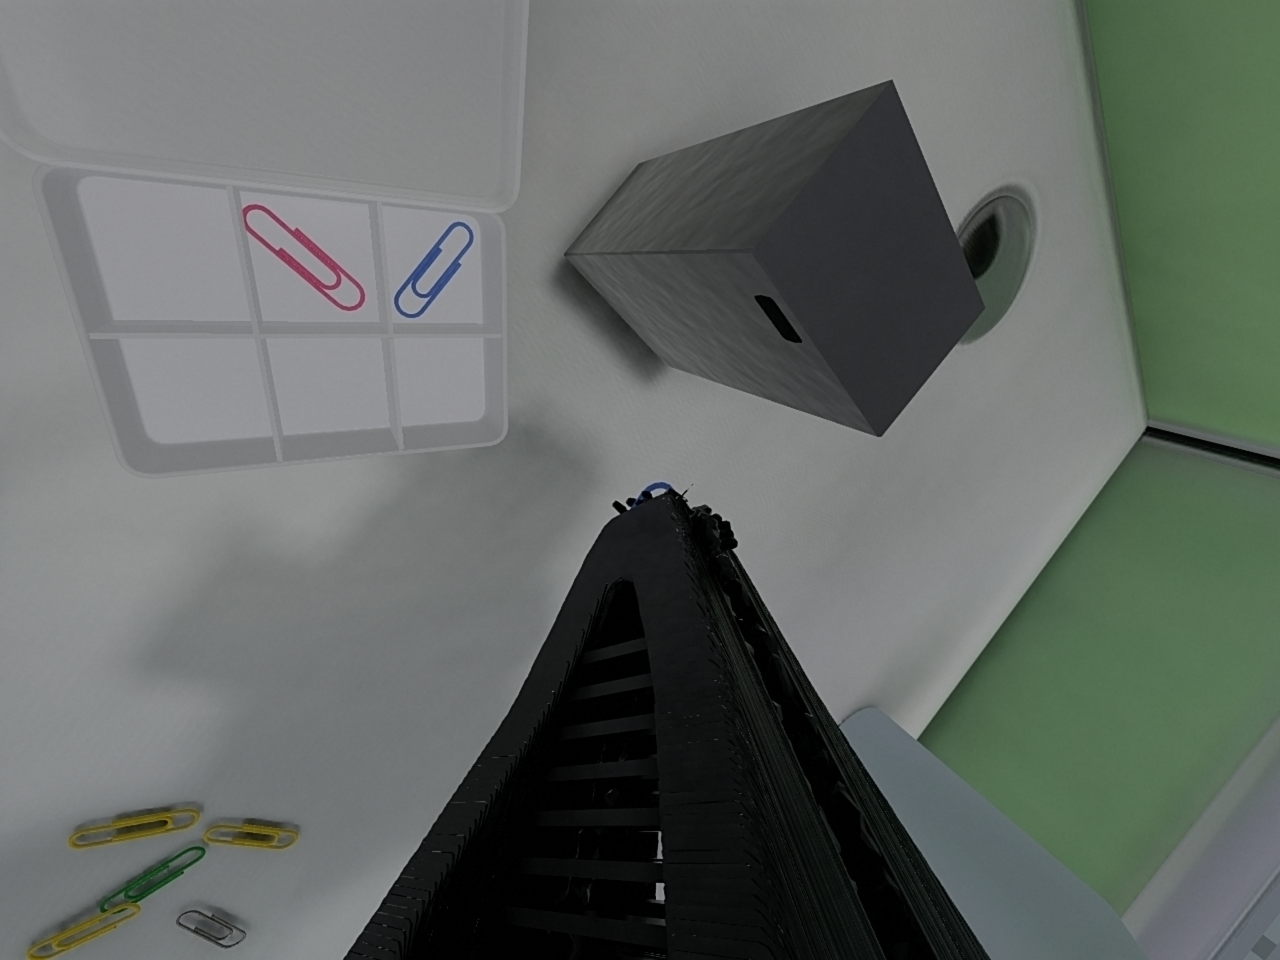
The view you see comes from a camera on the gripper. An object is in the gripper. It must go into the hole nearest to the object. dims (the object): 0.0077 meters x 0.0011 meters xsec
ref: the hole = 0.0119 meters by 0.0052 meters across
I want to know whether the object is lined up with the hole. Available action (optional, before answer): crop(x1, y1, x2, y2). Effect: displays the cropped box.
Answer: crop(610, 270, 890, 550)
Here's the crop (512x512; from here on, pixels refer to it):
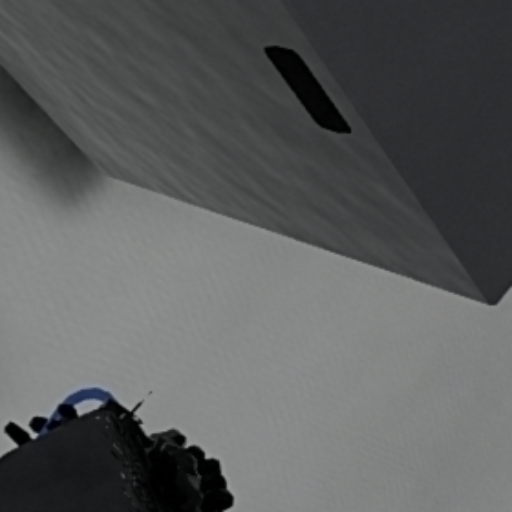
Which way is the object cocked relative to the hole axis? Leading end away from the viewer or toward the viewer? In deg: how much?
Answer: 4° toward
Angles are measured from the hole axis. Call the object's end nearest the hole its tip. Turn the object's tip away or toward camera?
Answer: away
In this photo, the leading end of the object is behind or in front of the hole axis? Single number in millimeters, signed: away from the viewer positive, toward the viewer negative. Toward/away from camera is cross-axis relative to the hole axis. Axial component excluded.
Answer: 0.1
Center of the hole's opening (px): (308, 90)
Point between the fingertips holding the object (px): (91, 445)
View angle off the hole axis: 68°
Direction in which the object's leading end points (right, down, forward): [0.57, -0.82, -0.05]
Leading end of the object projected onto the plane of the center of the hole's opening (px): (336, 114)
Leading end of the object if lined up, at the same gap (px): (80, 368)
